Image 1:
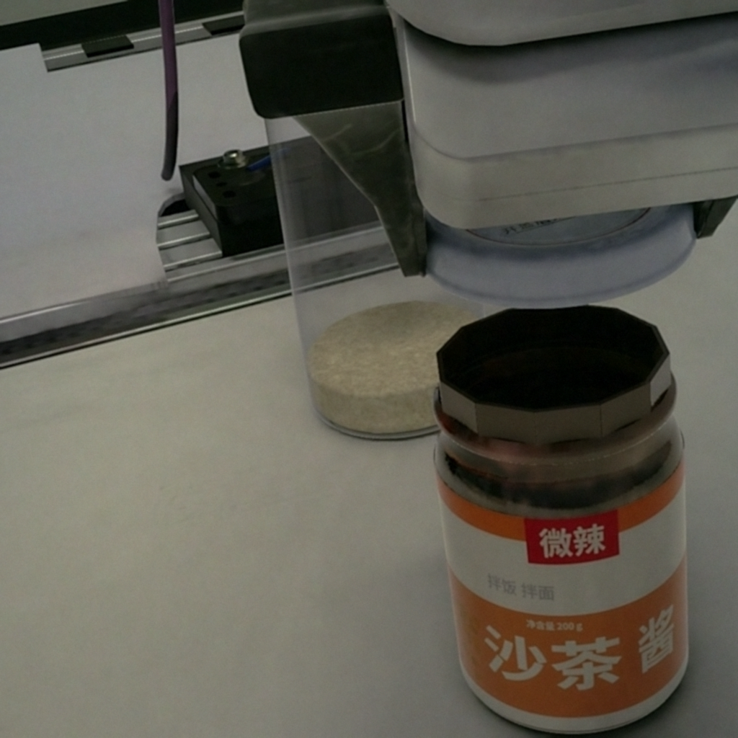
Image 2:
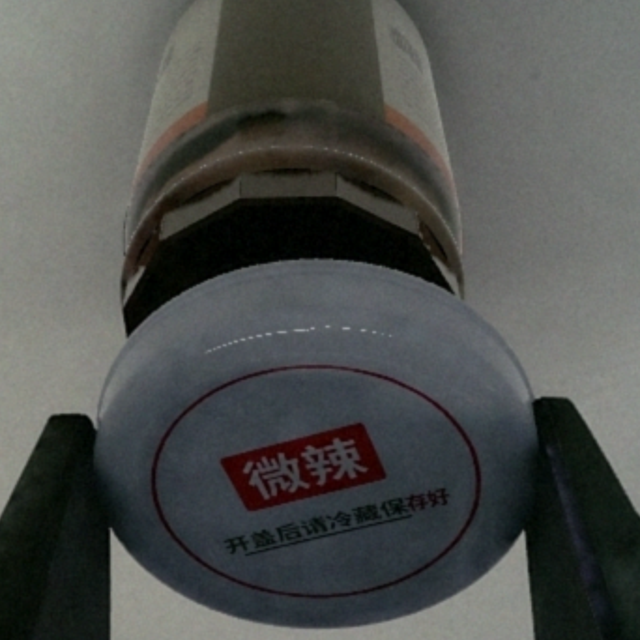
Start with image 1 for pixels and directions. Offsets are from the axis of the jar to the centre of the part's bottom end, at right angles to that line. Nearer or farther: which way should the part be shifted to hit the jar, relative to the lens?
Nearer
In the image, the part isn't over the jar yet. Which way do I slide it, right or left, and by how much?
Left, 3.2 mm
